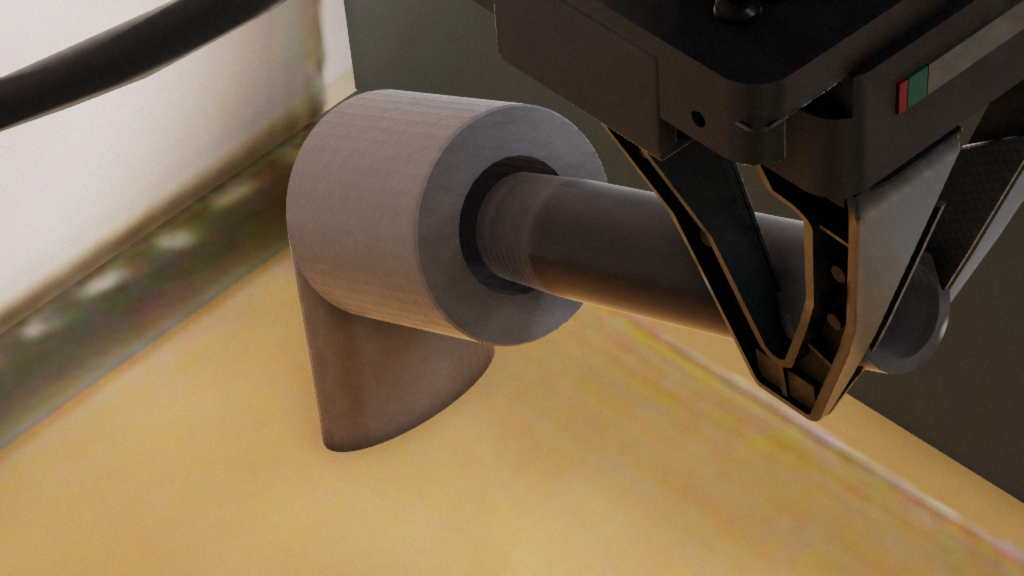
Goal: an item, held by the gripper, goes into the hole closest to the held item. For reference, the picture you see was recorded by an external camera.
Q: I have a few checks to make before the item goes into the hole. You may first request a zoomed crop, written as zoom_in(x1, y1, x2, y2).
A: zoom_in(300, 30, 680, 410)
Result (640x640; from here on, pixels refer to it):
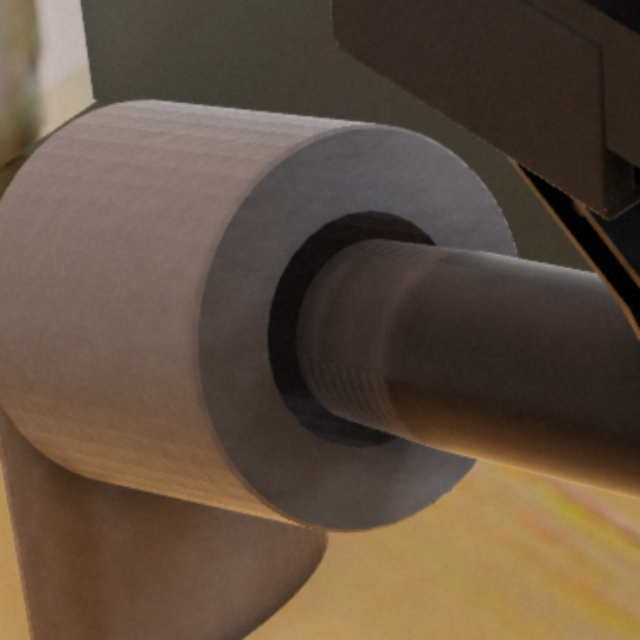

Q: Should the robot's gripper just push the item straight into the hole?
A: Yes. It's lined up and straight, so slide it straight in.
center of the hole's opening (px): (365, 329)
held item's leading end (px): (370, 330)
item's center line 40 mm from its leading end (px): (612, 384)
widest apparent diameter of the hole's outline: 239 px
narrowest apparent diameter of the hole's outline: 191 px
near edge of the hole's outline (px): (269, 313)
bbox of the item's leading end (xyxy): [296, 238, 444, 422]
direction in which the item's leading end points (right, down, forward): [-0.59, -0.15, 0.79]
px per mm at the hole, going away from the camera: 7.7

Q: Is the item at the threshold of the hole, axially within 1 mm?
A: yes
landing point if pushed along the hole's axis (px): (366, 329)
